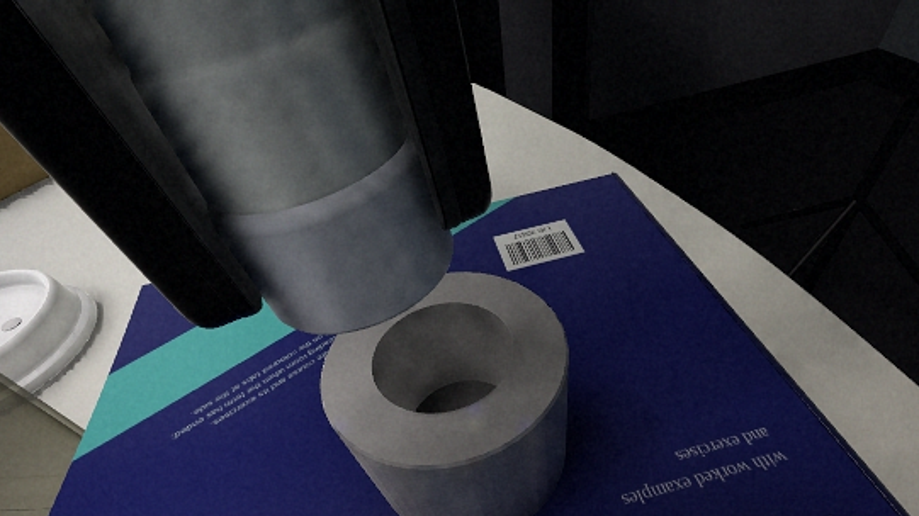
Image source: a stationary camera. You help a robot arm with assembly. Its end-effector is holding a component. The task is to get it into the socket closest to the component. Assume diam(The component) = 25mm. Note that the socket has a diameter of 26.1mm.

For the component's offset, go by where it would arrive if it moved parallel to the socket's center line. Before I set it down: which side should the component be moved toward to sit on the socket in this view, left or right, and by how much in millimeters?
Right, 6.9 millimeters

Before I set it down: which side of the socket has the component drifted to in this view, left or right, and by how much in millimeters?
Left, 6.9 millimeters

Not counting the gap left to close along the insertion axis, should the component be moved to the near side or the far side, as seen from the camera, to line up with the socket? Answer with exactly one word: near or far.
far

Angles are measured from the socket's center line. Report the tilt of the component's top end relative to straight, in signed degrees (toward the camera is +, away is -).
-3.7°

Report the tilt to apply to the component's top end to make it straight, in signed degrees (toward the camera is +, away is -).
+3.7°

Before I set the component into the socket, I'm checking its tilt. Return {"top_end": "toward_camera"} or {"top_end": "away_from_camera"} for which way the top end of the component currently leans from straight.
{"top_end": "away_from_camera"}

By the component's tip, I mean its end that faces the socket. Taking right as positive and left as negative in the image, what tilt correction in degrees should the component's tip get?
-3.3°

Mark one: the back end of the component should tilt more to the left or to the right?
right
